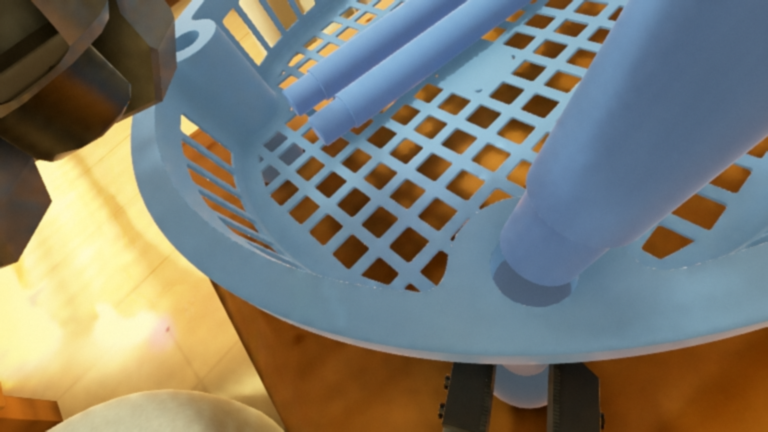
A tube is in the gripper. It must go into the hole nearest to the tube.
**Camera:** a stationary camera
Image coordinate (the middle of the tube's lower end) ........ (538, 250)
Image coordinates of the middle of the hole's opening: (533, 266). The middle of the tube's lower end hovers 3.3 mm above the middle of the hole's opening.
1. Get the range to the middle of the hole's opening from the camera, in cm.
9.1 cm
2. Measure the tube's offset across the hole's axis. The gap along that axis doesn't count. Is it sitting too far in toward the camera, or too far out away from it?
Too far out away from it
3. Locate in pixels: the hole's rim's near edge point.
(527, 305)
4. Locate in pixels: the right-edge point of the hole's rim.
(579, 274)
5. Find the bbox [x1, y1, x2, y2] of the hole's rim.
[490, 230, 579, 306]
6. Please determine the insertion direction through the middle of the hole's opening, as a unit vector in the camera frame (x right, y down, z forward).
[0.27, 0.52, 0.81]
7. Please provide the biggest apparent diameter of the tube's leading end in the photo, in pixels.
87 px
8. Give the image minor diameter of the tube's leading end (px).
64 px
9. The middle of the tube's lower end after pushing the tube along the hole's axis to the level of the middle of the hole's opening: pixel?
(537, 256)
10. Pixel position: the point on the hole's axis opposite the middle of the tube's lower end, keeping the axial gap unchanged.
(533, 260)
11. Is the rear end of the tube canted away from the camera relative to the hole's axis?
yes
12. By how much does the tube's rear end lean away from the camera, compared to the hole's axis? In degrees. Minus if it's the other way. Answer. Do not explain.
7.7
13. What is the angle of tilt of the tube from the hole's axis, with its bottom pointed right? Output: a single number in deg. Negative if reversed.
-18.0
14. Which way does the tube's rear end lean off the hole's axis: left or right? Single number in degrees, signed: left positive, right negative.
-18.0
